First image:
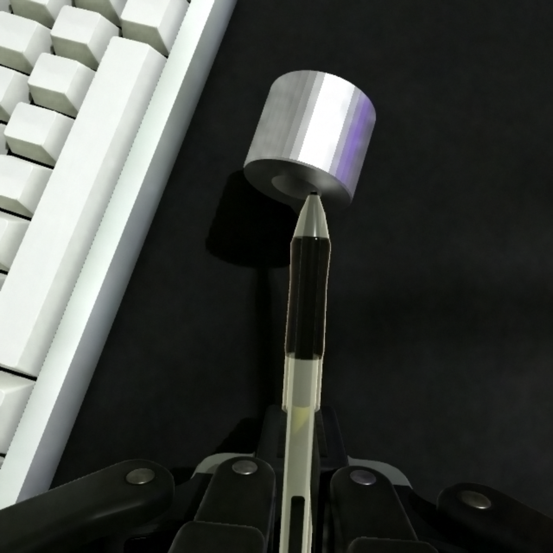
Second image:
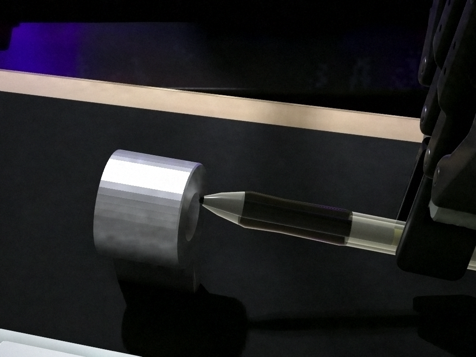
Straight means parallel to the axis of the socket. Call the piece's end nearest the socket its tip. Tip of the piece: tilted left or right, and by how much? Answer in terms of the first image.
Left by 14°
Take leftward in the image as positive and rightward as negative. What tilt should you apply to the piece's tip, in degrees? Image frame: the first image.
-14°
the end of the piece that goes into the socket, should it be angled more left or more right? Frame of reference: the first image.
right
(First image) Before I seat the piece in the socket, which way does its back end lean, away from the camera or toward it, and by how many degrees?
Away from the camera, by 10 degrees.
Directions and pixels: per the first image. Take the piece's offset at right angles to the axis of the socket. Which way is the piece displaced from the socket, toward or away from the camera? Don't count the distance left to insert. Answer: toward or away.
toward
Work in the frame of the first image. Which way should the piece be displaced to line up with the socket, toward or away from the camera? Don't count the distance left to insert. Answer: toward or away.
away
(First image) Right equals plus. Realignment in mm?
-5 mm
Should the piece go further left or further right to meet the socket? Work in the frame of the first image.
left
